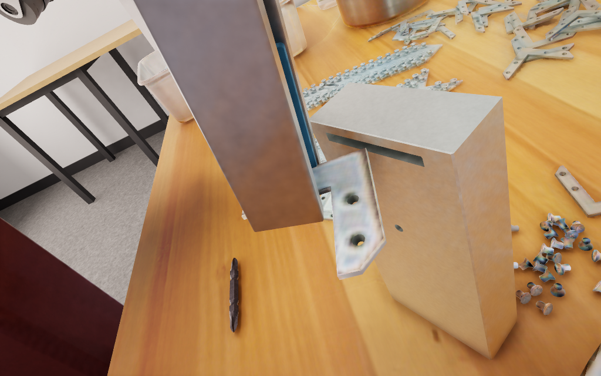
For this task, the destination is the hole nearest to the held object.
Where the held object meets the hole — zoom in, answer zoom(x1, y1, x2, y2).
zoom(230, 90, 500, 360)
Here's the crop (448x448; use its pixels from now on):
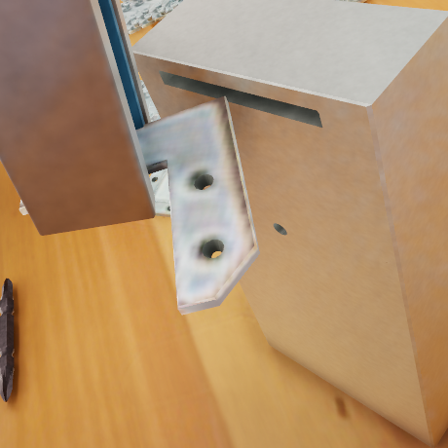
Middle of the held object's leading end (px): [226, 98]
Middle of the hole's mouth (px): [230, 95]
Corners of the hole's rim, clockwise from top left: [158, 70], [318, 111], [322, 127], [164, 84]
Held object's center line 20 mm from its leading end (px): [163, 169]
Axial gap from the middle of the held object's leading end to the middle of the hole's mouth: 1.1 mm
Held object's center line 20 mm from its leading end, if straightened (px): [160, 166]
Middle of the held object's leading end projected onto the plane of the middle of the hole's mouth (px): [229, 95]
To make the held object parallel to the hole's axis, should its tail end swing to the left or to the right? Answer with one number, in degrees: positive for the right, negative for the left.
-2.5
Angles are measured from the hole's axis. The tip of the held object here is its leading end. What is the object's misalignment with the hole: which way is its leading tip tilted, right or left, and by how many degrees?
Left, 2.5 degrees
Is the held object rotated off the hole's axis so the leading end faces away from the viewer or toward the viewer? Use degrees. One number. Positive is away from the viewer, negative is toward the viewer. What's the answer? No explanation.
-0.2
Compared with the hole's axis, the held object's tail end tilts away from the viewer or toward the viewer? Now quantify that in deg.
0.2 degrees away
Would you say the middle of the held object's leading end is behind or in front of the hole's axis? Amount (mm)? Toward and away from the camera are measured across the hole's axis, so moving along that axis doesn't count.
0.1 mm behind
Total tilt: 2.5 degrees
